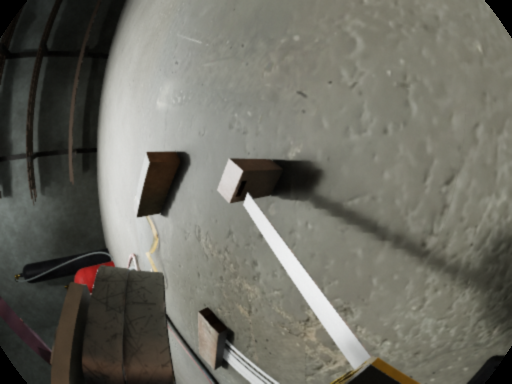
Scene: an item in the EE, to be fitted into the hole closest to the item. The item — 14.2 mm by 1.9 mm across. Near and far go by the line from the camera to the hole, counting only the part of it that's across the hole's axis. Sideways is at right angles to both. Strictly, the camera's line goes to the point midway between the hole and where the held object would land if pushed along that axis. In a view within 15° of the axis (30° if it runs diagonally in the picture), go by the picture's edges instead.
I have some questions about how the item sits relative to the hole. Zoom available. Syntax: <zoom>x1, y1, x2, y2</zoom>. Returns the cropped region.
<zoom>210, 130, 310, 230</zoom>
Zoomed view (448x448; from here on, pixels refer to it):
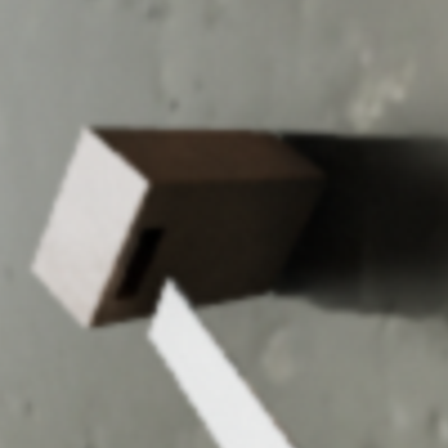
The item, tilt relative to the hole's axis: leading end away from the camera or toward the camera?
Away
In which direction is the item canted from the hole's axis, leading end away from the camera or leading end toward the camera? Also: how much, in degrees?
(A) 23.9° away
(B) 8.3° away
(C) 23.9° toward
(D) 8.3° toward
A
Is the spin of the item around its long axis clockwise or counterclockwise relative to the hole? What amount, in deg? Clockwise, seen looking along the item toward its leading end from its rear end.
Unclear from this view: somewhere between 4.0° clockwise and 26.0° counterclockwise. A closer look or another angle would help.
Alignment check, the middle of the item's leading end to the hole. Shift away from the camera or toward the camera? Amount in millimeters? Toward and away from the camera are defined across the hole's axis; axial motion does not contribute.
5.7 mm toward
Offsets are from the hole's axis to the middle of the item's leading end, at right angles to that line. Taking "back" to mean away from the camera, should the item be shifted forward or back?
forward
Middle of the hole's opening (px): [139, 263]
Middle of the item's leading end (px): [162, 308]
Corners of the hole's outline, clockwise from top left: [143, 228], [166, 226], [135, 297], [112, 300]
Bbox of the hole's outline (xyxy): [112, 226, 166, 300]
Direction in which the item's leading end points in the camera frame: [-0.38, -0.47, 0.80]
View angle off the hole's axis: 57.1°
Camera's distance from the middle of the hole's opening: 20.0 cm
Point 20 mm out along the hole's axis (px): [198, 320]
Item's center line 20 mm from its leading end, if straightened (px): [221, 366]
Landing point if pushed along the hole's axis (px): [138, 284]
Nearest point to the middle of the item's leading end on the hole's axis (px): [163, 287]
